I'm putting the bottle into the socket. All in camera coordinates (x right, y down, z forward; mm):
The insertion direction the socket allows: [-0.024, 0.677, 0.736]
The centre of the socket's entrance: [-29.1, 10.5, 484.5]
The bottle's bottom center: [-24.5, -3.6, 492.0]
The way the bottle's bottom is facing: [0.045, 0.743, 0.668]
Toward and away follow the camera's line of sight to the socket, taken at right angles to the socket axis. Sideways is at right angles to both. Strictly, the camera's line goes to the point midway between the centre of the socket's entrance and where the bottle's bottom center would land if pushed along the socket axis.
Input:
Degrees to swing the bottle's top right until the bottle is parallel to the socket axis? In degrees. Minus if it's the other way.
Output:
4
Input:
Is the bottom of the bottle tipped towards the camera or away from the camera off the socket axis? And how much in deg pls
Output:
6 deg towards
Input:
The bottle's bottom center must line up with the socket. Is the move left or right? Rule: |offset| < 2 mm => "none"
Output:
left
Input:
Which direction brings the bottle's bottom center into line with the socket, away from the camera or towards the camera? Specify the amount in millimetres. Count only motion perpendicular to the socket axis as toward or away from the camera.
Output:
15.2 mm towards
